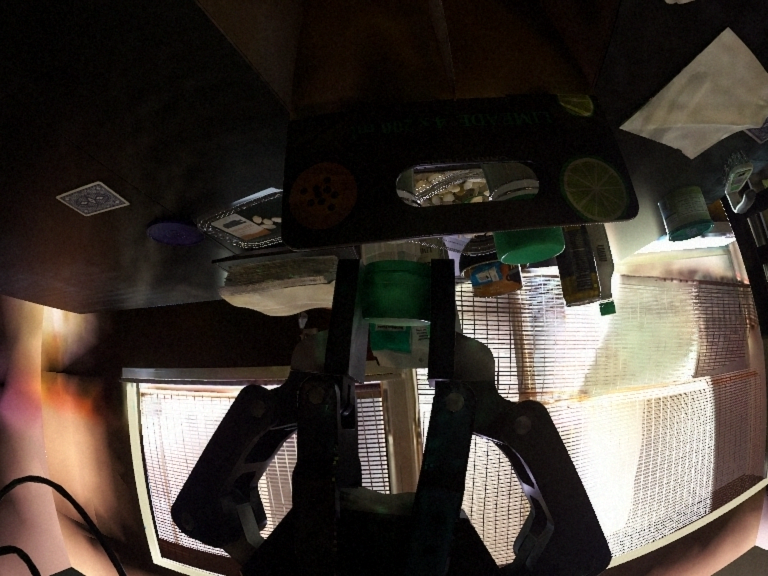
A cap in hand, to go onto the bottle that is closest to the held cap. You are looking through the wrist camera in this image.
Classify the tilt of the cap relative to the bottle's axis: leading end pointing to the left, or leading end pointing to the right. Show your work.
Leading end at (399, 269)
10 mm back along its center line: (398, 298)
If it were straight, that would be at (402, 298)
The difference has a component of 3.8 px to the left
At about 2.95 px/mm, that's 3.8 / 2.95 = 1.3 mm
Its rear end leans asin(1.3 / 10) = 7° that way, so its leading end points to the right
Answer: right

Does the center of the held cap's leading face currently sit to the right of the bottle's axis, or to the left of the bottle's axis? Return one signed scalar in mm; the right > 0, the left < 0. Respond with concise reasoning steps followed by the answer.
Leading end at (399, 269), bottle at (390, 259)
Gap along the axis ≈ 3.5 mm
Pushed straight on, it lands at (398, 260)
Its miss has a component of 8.3 px to the right
Scale that way ≈ 2.89 px/mm
Offset = 8.3 / 2.89 = 2.9 mm
Answer: 2.9

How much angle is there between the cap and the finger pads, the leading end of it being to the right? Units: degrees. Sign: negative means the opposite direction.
1

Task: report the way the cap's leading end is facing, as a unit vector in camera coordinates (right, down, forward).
[0.05, -0.98, 0.21]

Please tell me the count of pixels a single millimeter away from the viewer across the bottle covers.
0.9
